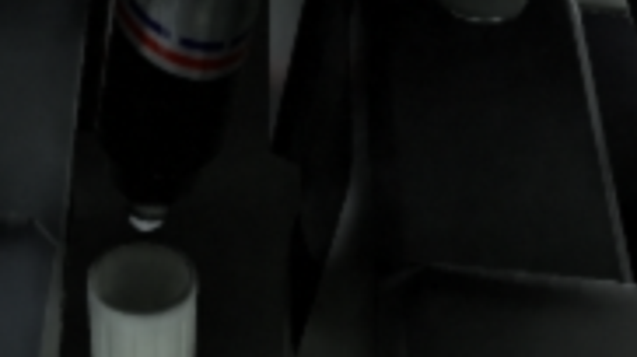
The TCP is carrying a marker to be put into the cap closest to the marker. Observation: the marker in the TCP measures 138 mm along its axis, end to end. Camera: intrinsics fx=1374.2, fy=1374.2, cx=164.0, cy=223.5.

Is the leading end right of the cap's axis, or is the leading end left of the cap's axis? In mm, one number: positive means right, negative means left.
0.4
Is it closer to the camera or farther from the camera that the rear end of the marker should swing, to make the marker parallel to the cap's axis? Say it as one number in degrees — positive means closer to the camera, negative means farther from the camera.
-15
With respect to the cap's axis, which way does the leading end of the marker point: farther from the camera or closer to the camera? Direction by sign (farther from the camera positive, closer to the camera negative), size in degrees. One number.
15
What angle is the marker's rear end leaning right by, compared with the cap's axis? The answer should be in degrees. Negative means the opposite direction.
5
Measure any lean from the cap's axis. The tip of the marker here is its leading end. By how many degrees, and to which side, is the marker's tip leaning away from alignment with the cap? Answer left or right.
5 degrees, left
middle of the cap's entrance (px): (142, 274)
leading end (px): (144, 226)
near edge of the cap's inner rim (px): (142, 308)
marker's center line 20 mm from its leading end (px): (159, 127)
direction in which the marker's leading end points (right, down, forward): [-0.09, 0.54, 0.84]
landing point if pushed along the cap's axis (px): (145, 274)
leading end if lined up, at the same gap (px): (141, 226)
